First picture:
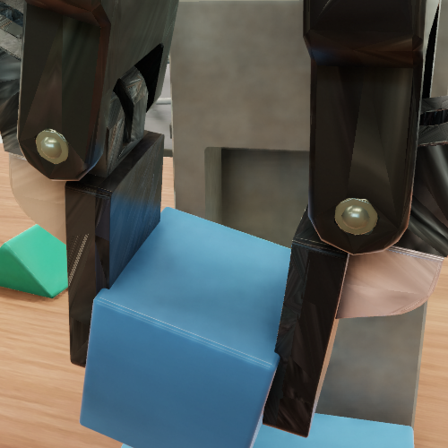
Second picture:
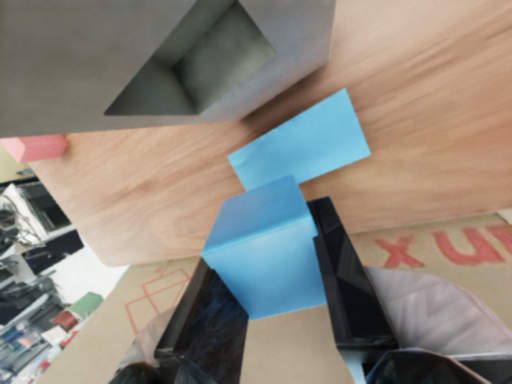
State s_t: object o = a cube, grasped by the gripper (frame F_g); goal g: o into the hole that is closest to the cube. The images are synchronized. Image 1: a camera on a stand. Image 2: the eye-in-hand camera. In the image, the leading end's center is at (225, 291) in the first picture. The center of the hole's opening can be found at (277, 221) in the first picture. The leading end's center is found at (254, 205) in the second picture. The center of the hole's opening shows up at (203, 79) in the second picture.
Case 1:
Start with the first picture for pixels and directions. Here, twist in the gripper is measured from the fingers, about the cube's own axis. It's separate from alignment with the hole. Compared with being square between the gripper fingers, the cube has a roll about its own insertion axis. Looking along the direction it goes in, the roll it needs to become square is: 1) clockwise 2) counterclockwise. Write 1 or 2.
2
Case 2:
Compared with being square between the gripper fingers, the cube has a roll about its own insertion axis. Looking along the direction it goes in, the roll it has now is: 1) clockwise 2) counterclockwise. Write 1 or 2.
1
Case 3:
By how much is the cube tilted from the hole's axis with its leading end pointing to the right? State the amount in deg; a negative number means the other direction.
+3
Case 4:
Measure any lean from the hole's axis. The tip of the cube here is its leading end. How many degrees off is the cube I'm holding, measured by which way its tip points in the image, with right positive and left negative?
3°
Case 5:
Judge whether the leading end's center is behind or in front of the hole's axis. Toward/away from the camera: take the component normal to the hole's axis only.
behind
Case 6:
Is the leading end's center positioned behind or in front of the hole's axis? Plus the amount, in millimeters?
1.7 mm behind
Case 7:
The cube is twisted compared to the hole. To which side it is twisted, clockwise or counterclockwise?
Clockwise
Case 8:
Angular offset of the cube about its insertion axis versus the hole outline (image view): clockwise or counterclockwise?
clockwise
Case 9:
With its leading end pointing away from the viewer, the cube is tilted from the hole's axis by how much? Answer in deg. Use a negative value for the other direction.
-10
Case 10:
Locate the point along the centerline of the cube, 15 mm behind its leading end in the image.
(198, 341)
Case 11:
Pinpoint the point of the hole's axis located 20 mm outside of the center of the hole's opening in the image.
(263, 258)
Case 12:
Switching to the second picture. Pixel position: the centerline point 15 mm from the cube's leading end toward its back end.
(272, 241)
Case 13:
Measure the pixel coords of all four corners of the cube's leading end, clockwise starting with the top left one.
(222, 200), (292, 172), (312, 216), (198, 254)
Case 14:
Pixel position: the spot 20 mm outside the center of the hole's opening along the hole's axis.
(241, 152)
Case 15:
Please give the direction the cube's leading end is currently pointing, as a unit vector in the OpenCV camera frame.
[-0.41, -0.83, -0.37]
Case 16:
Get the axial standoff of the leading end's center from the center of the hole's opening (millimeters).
35.8
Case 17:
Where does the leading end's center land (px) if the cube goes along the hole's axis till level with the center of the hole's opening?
(191, 90)
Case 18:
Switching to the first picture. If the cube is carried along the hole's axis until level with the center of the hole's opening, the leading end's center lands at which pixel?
(257, 220)
